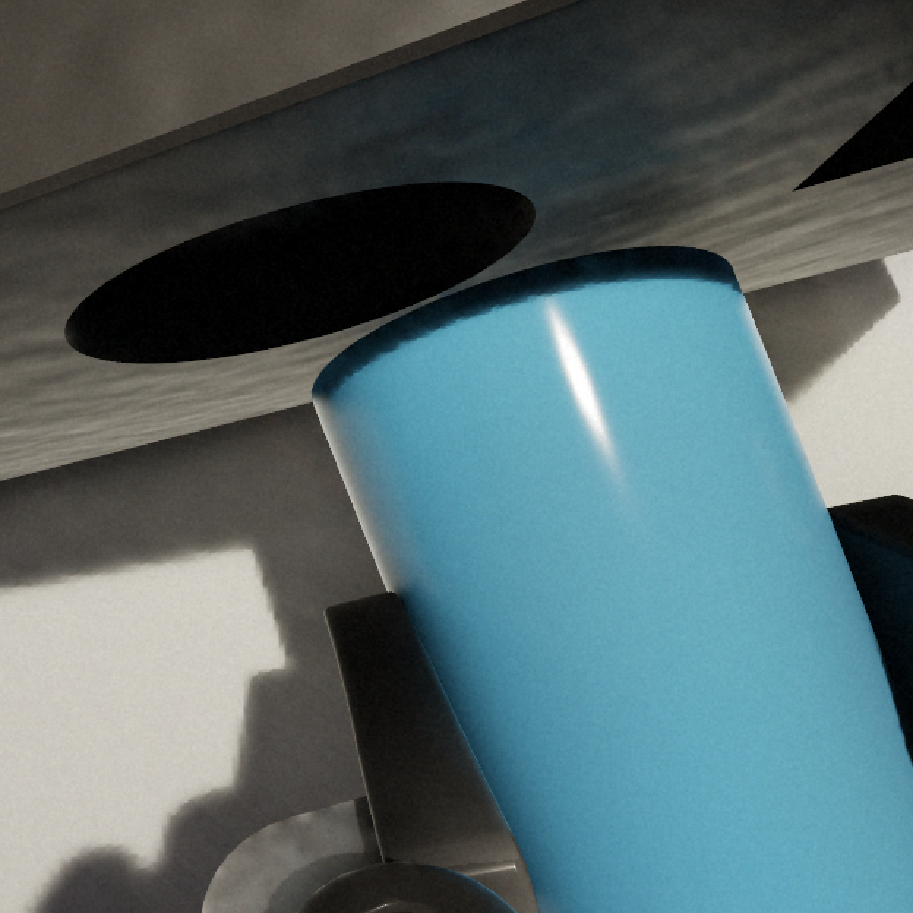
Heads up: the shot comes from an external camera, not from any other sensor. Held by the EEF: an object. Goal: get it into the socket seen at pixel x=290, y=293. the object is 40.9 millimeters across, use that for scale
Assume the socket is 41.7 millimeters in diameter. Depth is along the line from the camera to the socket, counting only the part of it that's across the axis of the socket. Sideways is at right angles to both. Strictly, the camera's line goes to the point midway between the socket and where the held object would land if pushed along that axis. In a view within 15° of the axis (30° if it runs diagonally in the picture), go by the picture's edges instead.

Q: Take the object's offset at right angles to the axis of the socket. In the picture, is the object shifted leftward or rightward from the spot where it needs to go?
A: It's shifted rightward.
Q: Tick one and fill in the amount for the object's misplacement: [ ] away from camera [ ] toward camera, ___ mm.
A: Away from camera, 20.6 mm
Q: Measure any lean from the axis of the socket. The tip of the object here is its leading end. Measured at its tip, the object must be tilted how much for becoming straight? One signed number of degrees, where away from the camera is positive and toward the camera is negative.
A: -7°
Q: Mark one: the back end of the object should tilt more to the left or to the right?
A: left
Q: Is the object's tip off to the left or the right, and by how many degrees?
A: The left, 2°
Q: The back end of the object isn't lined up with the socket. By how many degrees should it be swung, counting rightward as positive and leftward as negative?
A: -2°
